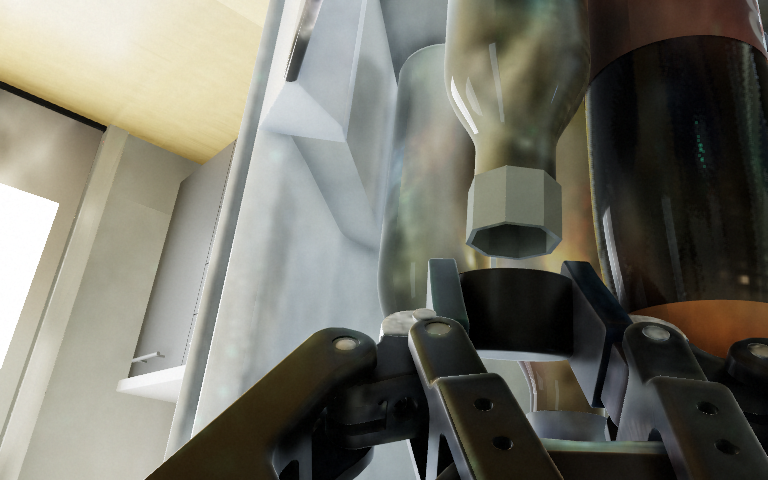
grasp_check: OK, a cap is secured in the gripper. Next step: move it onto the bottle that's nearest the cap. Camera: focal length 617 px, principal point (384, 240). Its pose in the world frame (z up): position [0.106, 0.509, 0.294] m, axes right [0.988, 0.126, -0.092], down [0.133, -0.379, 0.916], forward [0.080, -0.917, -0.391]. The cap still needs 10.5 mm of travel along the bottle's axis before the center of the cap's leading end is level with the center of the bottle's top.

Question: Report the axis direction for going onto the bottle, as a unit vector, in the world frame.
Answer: [0.00, 0.00, -1.00]
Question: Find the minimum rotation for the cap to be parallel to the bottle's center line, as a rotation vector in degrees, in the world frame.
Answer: [-9, -2, 0]
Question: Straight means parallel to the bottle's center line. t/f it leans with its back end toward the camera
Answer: false
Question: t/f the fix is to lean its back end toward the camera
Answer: true
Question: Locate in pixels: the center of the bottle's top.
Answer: (512, 242)
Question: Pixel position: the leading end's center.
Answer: (512, 279)
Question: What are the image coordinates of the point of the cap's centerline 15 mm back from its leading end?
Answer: (511, 336)
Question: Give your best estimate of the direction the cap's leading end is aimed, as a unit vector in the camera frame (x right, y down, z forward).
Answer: [0.07, -0.97, 0.24]
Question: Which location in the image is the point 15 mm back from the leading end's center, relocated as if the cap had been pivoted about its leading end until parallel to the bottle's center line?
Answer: (512, 335)
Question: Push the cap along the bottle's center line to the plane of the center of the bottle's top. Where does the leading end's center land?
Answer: (513, 243)
